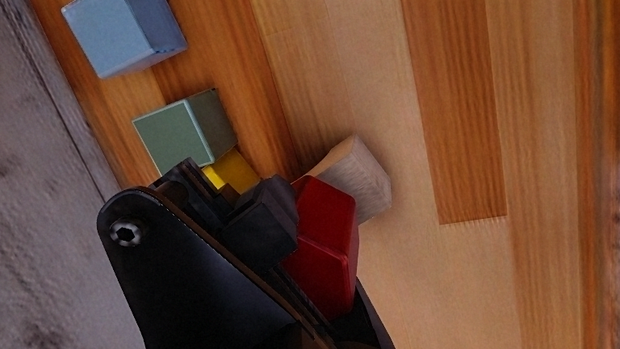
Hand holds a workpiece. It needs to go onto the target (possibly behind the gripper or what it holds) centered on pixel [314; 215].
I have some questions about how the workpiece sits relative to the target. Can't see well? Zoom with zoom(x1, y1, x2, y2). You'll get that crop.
zoom(220, 60, 500, 340)
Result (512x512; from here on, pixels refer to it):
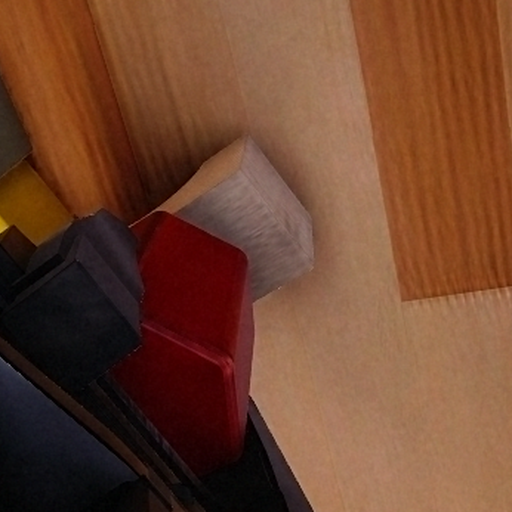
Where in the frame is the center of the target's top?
[171, 285]
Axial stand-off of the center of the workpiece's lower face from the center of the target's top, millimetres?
7.7 mm
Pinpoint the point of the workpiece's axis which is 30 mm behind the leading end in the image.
[140, 374]
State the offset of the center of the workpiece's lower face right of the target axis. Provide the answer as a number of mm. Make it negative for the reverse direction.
0.0
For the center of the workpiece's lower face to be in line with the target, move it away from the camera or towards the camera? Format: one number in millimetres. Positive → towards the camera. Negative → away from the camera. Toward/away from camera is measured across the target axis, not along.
-1.9
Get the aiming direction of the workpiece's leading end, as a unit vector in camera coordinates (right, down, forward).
[0.18, -0.37, 0.91]
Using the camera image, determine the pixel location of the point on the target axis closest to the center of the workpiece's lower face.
[166, 301]
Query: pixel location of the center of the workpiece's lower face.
[168, 294]
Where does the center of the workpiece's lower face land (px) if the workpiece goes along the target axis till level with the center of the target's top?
[174, 278]
